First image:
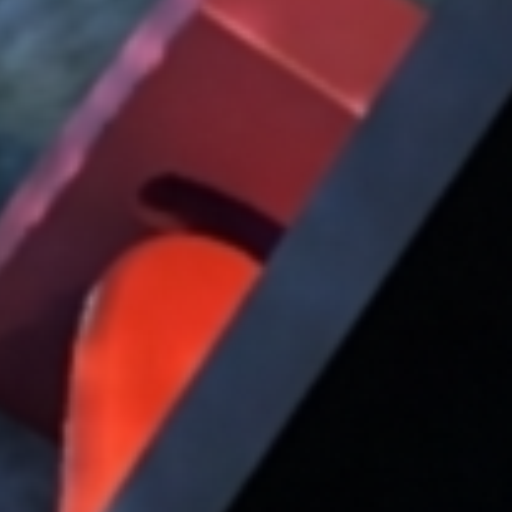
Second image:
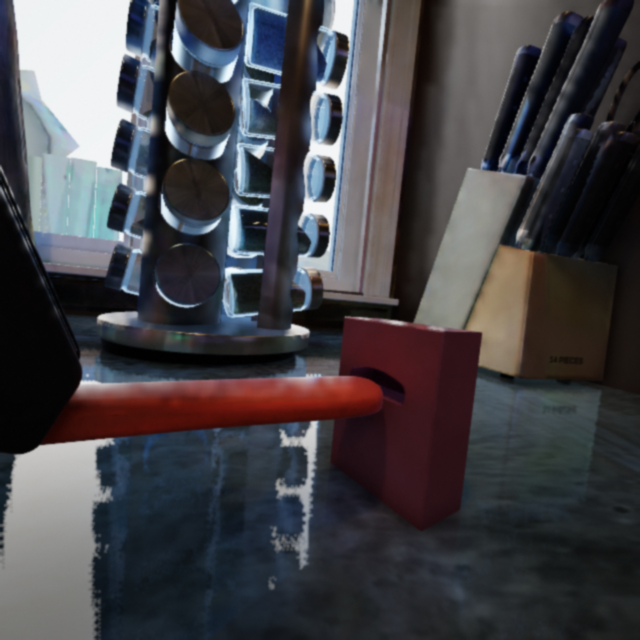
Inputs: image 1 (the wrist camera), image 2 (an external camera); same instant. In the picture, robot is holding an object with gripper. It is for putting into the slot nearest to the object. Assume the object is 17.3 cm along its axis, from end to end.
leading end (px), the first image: (226, 270)
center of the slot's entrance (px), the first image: (253, 249)
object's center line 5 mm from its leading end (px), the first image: (220, 305)
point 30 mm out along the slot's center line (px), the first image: (182, 473)
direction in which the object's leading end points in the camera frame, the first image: [0.14, -0.73, 0.67]
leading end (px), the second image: (368, 390)
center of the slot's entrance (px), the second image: (374, 381)
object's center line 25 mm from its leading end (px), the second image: (303, 394)
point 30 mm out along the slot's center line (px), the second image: (288, 390)
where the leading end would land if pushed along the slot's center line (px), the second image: (371, 389)
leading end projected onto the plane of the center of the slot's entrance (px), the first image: (229, 261)
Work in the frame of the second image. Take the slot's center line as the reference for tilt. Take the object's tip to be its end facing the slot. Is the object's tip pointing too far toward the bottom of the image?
Yes
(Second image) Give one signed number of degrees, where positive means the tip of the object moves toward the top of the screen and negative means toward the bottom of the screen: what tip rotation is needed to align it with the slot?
2
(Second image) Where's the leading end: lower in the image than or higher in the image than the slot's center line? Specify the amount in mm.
2.2 mm lower
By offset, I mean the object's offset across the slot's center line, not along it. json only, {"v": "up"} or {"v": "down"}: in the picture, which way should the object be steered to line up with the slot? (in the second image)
{"v": "up"}
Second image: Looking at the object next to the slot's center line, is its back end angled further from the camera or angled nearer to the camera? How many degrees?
5° nearer
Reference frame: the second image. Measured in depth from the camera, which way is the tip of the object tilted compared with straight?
Away from the camera
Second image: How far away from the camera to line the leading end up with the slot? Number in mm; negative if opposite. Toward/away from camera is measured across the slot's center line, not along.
-1.8
